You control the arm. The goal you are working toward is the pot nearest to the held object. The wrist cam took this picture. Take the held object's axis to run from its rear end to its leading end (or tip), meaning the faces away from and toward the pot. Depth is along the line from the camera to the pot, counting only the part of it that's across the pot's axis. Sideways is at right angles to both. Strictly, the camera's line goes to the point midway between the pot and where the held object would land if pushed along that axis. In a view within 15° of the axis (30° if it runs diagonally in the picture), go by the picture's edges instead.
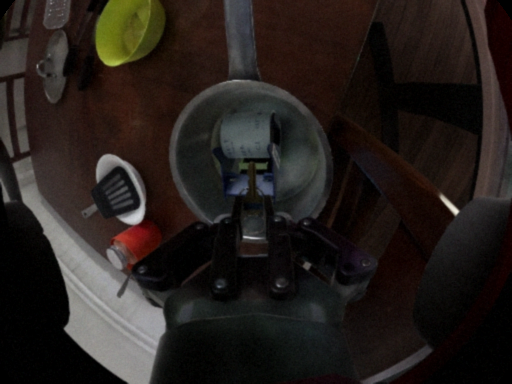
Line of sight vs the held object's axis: 30.3°
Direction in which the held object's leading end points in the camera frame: [-0.01, -0.43, 0.90]
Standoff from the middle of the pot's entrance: 7 mm
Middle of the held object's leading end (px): [252, 210]
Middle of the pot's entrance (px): [241, 171]

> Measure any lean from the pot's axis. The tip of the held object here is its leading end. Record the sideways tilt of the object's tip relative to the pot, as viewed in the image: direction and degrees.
Left, 13.5°

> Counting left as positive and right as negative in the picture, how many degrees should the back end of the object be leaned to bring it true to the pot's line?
13.5°

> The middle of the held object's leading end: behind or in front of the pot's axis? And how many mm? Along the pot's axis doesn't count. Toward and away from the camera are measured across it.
21 mm behind

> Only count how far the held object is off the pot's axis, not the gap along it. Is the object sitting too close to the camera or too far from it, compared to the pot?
Too far
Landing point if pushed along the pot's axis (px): [254, 207]

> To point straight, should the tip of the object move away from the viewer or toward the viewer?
toward

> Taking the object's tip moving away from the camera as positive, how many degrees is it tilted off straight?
10.5°
